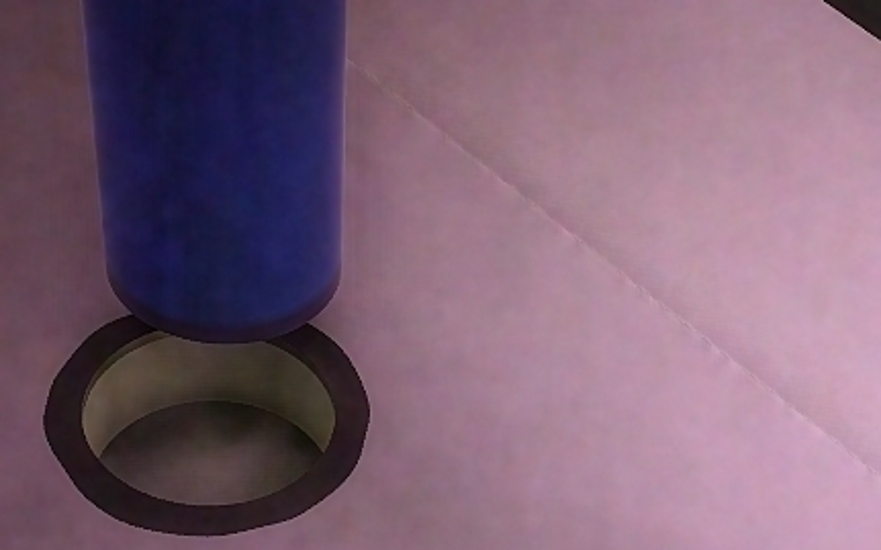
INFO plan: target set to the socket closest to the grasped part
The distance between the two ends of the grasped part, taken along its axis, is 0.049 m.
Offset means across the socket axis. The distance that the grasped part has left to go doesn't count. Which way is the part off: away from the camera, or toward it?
away

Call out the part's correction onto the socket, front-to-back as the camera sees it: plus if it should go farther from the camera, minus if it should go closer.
-9 mm

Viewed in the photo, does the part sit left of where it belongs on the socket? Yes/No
No
